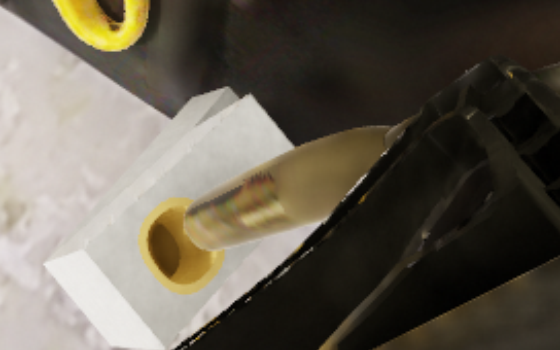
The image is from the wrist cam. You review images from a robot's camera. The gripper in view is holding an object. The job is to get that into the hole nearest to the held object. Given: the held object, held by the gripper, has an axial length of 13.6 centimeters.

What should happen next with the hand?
Tilt the object's tail end 4° towards the camera, pivoting on its leading end. Move the object 2.9 mm down in the image and 5.1 mm towards the camera. Then push it straight in.

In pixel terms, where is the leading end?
(203, 224)

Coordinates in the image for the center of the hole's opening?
(182, 244)

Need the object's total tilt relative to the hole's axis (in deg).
5°
